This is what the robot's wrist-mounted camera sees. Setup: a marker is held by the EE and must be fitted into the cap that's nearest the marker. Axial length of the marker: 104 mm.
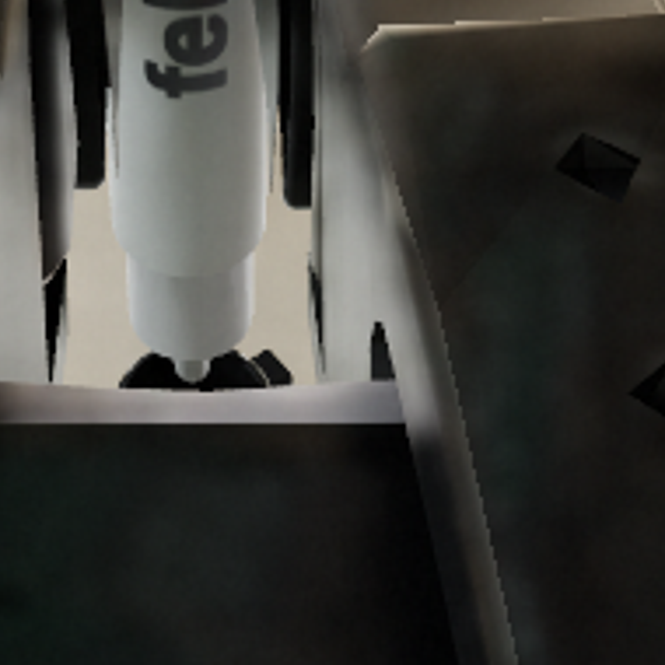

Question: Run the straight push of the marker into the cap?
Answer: Yes. It's lined up and straight, so slide it straight in.
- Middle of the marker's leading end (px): (192, 375)
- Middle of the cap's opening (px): (194, 403)
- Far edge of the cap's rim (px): (194, 343)
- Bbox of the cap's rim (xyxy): [124, 343, 266, 466]
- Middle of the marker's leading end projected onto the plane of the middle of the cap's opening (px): (192, 403)
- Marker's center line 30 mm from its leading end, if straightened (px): (189, 80)
